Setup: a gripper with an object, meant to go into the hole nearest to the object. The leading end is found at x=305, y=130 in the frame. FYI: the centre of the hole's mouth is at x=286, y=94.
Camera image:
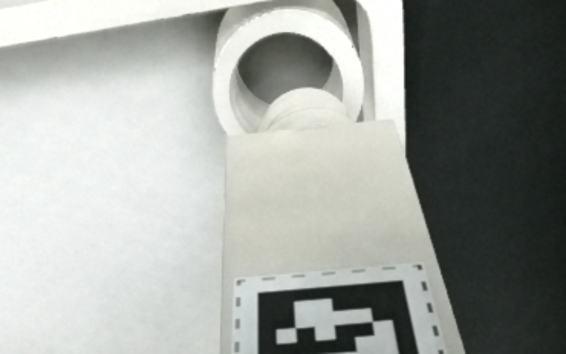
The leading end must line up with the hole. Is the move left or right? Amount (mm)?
Left, 3.0 mm
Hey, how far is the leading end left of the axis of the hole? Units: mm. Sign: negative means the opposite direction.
-3.0
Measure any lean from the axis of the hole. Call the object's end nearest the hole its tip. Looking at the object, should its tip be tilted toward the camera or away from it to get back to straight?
away
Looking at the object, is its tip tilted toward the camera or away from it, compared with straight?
toward
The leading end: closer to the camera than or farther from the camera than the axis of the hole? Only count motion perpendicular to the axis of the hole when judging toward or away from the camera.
Farther
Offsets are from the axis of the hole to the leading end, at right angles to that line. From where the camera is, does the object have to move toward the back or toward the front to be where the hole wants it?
front
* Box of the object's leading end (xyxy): [260, 85, 351, 171]
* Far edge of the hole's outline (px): x=294, y=148
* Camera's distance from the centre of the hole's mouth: 15.2 cm
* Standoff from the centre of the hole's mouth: 2.5 mm
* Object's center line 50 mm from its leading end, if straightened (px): x=325, y=258
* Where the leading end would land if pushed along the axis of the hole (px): x=304, y=126
